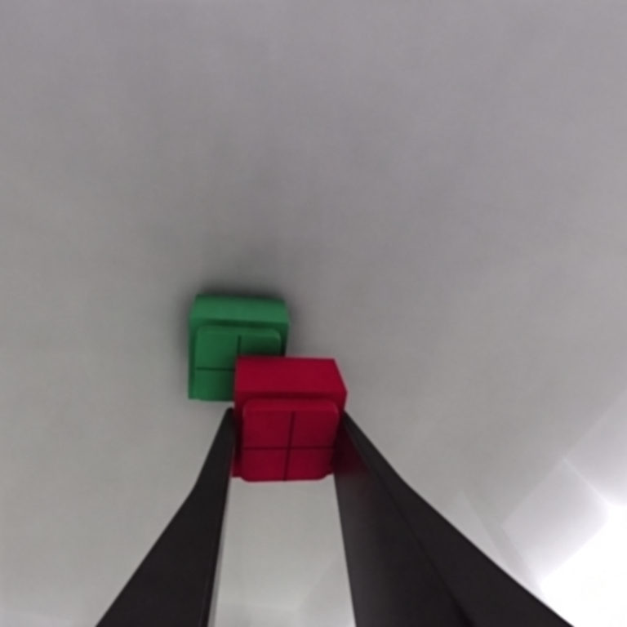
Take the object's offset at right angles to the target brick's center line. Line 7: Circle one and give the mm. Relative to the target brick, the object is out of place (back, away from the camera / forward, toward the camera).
Back, away from the camera, 11 mm
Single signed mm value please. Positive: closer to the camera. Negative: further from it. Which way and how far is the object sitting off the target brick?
-11
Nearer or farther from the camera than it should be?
farther
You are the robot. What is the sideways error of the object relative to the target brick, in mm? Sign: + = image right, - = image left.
+14 mm
